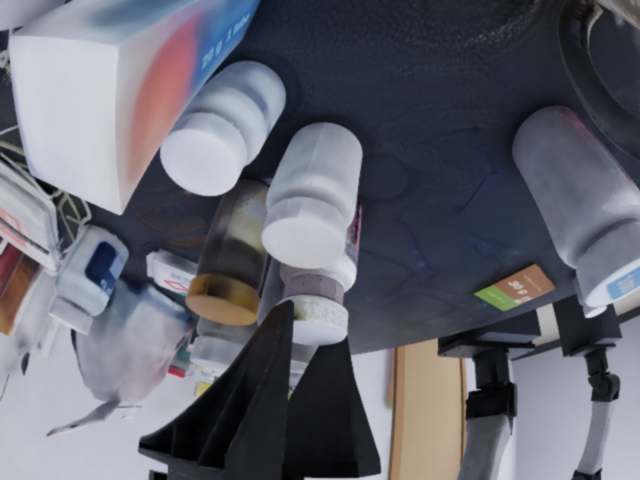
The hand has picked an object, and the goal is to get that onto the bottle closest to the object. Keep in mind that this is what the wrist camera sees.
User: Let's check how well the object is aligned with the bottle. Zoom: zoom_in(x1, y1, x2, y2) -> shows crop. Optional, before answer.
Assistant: zoom_in(250, 280, 360, 390)
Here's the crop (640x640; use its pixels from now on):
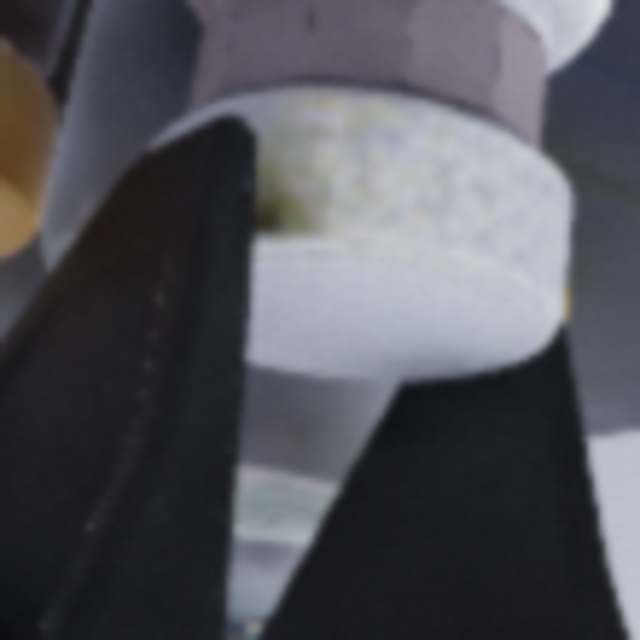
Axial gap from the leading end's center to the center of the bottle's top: 0.3 cm
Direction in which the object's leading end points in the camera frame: [0.10, -0.79, 0.60]
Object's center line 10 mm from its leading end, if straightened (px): (348, 281)
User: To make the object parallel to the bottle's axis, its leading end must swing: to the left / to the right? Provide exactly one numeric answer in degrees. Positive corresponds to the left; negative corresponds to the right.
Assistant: -0.7
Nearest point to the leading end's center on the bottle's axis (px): (360, 182)
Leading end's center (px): (363, 174)
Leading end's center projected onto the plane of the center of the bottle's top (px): (366, 146)
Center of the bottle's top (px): (364, 154)
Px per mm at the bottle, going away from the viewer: 4.4
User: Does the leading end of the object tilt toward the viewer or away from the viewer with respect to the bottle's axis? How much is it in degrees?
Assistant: 0.7° away
